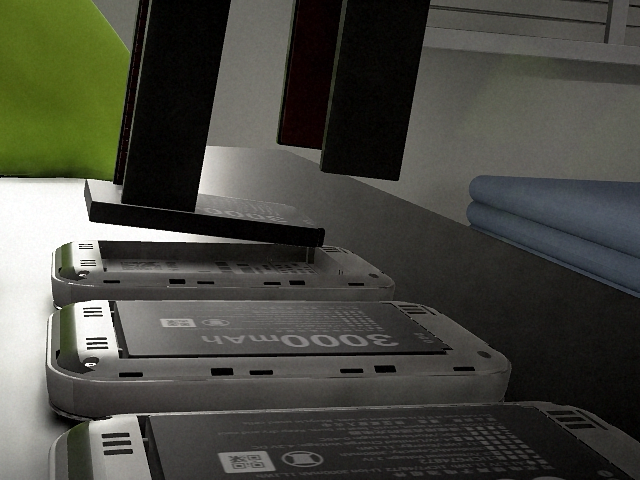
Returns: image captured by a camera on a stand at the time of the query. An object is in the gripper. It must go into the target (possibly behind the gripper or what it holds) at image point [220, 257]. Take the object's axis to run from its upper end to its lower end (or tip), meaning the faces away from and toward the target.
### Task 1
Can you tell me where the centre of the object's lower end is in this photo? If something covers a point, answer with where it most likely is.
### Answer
(199, 222)
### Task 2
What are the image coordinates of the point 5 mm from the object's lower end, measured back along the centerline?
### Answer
(202, 208)
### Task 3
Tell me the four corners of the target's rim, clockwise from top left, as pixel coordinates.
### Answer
(96, 240), (314, 245), (354, 276), (102, 272)
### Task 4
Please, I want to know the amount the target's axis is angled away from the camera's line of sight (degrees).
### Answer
78.4
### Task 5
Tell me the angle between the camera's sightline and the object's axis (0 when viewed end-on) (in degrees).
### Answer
80.2
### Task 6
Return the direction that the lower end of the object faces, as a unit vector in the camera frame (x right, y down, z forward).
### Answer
[-0.17, 0.97, 0.17]
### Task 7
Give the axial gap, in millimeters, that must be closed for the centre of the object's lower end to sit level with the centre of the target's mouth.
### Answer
9.7 mm
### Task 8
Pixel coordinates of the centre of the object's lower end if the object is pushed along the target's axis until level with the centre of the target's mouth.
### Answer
(198, 250)
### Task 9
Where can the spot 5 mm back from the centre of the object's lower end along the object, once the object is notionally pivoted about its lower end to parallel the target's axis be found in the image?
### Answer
(200, 207)
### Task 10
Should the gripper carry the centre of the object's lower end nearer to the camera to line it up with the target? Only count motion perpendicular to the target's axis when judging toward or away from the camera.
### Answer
yes
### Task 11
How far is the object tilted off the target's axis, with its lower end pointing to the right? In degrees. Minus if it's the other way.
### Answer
-5.6
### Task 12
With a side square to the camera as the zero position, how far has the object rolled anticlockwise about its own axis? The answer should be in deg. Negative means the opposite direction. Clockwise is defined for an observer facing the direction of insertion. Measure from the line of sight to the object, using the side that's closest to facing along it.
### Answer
10.2
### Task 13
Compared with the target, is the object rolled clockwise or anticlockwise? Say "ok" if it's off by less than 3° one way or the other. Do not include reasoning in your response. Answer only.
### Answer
ok
